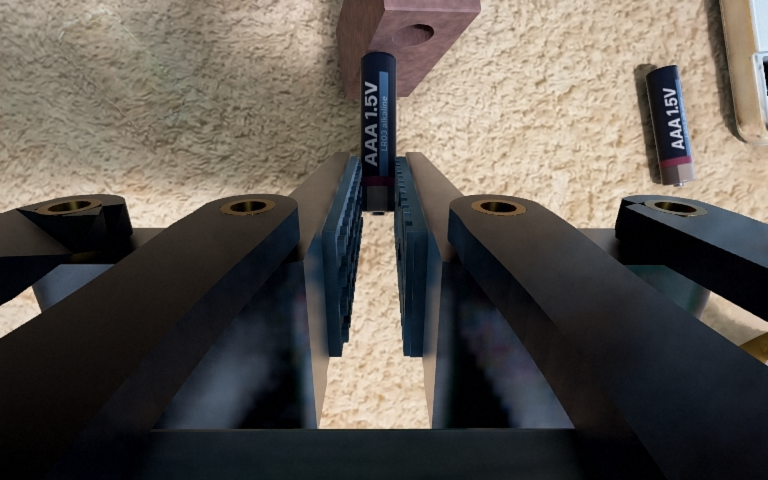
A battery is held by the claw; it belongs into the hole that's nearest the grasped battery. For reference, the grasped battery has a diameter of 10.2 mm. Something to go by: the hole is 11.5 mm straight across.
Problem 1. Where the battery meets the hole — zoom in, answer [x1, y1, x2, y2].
[270, 0, 470, 200]
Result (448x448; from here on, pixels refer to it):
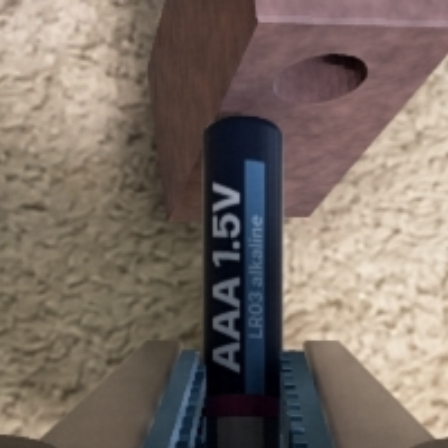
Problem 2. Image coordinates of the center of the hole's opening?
[320, 80]
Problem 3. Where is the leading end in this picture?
[242, 131]
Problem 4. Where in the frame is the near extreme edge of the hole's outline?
[319, 55]
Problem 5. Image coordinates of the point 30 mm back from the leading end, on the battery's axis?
[242, 369]
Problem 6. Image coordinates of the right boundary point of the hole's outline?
[368, 71]
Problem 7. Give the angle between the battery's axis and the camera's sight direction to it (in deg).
65.7°
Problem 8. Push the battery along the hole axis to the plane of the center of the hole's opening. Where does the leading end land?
[239, 108]
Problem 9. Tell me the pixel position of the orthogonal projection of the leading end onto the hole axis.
[323, 104]
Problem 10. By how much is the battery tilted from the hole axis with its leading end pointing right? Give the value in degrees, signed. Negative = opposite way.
7.4
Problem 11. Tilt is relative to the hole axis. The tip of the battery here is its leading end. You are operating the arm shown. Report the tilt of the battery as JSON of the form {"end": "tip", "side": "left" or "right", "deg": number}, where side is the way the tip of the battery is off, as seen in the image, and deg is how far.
{"end": "tip", "side": "right", "deg": 7.4}
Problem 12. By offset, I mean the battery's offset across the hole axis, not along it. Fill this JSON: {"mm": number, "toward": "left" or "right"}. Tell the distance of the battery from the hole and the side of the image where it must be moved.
{"mm": 10.3, "toward": "right"}
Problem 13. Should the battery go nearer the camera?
Yes
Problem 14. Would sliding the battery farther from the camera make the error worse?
Yes
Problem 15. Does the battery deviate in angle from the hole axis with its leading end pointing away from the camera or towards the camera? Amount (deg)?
Away, 0.8°
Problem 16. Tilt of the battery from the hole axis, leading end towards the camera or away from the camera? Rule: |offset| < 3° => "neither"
neither
